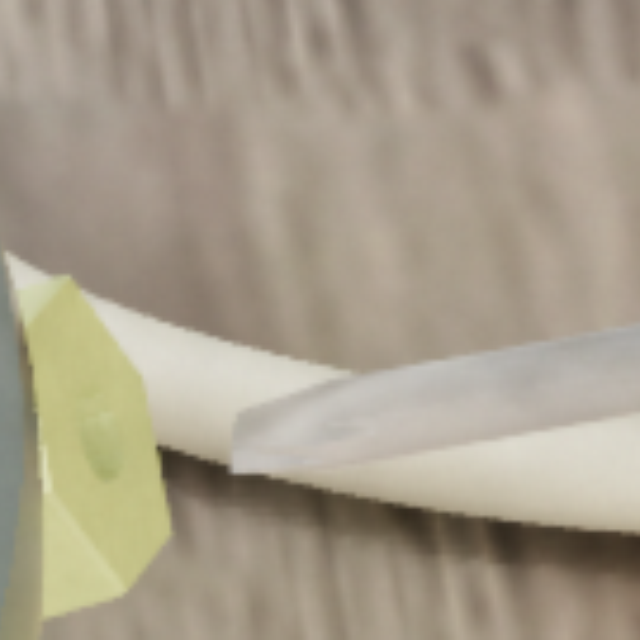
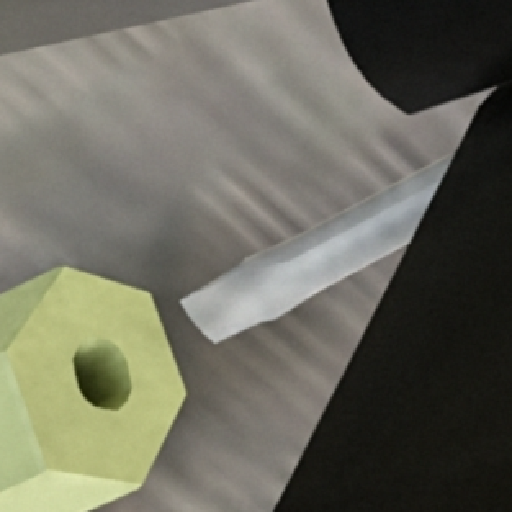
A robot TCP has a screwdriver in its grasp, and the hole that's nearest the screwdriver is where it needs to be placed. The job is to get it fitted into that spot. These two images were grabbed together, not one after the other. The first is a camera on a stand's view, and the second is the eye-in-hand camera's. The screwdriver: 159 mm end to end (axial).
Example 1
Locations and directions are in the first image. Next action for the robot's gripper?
Swing the screwdriver's rear end 6 degrees up in the image and 5 degrees towards the camera, pivoting on its leading end. Move the screwdriver 3.2 mm up in the image and 1.5 mm towards the camera. Then slide it straight in.
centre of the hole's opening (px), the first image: [98, 432]
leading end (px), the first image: [233, 443]
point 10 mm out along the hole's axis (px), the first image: [234, 392]
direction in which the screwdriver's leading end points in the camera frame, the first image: [-0.95, 0.20, 0.25]
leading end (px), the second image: [197, 322]
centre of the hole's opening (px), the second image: [103, 373]
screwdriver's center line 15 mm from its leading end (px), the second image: [334, 249]
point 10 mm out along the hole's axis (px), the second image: [191, 333]
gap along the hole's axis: 8.3 mm
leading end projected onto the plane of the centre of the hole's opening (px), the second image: [125, 355]
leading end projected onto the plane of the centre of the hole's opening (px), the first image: [120, 476]
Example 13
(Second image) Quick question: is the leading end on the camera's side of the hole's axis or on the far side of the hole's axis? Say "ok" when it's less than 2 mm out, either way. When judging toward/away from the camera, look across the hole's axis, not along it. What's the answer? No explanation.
far side
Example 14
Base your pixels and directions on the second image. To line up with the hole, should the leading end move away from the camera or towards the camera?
towards
